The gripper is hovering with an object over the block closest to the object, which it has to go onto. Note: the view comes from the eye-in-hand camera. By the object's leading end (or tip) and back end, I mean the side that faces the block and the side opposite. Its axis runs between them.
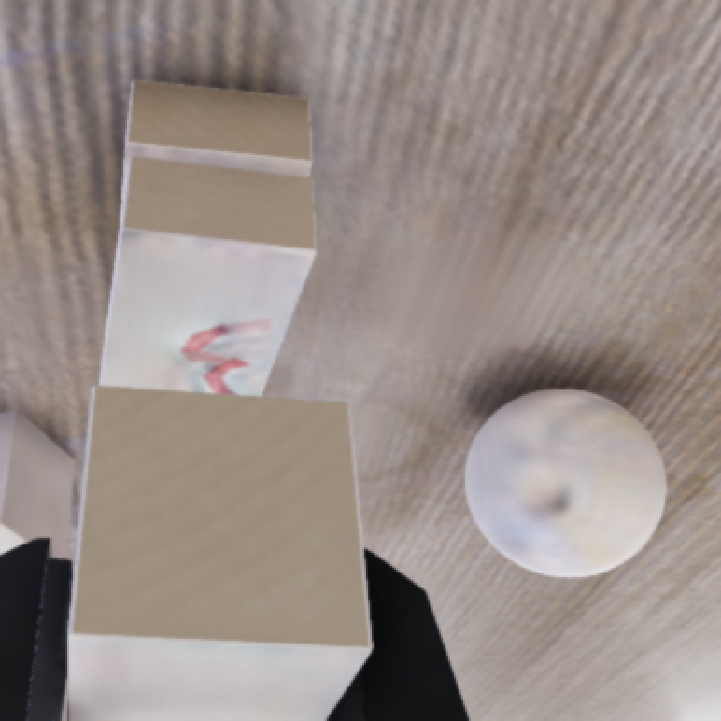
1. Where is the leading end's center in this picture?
(196, 514)

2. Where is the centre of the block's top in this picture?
(188, 353)

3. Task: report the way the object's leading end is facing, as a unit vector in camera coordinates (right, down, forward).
[0.00, -0.79, 0.61]

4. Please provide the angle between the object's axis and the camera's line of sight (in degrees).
63.2°

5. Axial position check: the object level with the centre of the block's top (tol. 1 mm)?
no

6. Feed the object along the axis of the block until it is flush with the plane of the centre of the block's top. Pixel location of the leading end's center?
(203, 300)

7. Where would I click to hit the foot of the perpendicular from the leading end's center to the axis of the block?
(179, 558)

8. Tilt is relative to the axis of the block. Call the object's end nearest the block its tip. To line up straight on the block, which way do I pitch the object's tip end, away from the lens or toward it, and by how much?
Toward the lens, 1.9°

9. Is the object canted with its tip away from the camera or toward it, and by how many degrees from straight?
Tip away from the camera, 1.9°

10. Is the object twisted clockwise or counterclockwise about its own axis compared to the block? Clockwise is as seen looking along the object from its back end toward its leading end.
counterclockwise

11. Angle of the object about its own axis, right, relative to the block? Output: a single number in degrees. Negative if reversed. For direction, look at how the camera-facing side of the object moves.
-1.8

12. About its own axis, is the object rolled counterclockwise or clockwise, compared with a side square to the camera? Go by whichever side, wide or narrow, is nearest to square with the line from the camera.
clockwise

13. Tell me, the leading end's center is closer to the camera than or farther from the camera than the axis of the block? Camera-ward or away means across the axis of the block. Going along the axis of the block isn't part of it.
closer

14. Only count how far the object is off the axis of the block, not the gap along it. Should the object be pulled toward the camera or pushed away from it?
pushed

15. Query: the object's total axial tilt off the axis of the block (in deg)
2.1°
